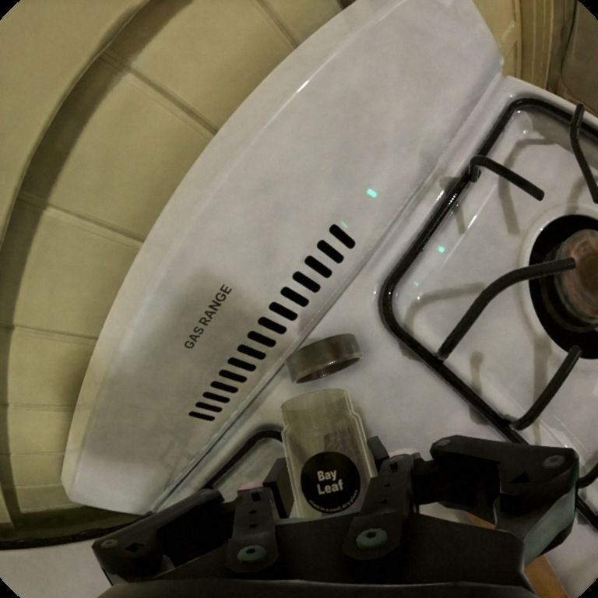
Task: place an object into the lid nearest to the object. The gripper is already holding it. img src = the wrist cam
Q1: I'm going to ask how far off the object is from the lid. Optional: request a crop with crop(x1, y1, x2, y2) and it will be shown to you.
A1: crop(140, 290, 410, 560)
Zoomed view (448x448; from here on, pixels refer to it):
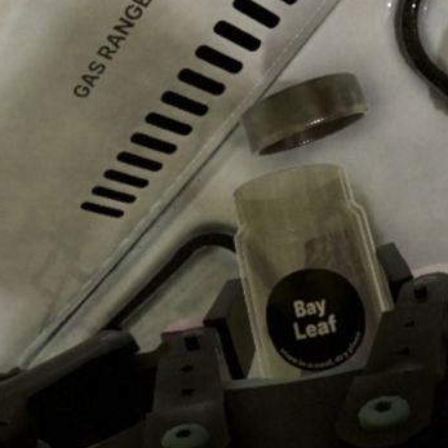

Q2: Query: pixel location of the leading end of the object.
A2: (289, 183)

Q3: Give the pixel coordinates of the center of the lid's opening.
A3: (311, 135)

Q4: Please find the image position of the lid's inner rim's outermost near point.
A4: (311, 126)

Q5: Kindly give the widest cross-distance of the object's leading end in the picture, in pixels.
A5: 115

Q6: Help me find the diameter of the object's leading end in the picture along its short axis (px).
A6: 28

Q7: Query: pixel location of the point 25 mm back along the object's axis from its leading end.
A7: (306, 256)

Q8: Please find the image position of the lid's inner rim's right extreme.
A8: (364, 115)

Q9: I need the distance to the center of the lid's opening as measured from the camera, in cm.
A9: 16.2 cm

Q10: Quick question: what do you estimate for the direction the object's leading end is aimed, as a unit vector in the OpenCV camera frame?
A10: [-0.20, -0.79, 0.58]

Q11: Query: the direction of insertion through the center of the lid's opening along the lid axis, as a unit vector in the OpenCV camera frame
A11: [-0.33, -0.86, 0.39]

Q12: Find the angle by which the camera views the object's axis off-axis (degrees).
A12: 76

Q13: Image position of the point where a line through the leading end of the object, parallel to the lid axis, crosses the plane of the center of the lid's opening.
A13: (275, 146)

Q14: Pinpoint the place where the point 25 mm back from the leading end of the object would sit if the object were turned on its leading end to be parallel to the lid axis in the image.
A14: (314, 253)

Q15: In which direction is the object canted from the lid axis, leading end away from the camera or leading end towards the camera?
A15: away

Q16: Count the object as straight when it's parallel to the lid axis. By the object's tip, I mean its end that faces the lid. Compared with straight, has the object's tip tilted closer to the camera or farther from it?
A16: Farther from the camera.

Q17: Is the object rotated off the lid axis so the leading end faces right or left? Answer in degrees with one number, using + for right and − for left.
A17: 6

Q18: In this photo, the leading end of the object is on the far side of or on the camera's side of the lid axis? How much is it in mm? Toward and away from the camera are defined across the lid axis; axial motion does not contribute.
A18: Unclear from this view: somewhere between 8.0 mm to the camera's side and 6.0 mm to the far side. A closer look or another angle would help.
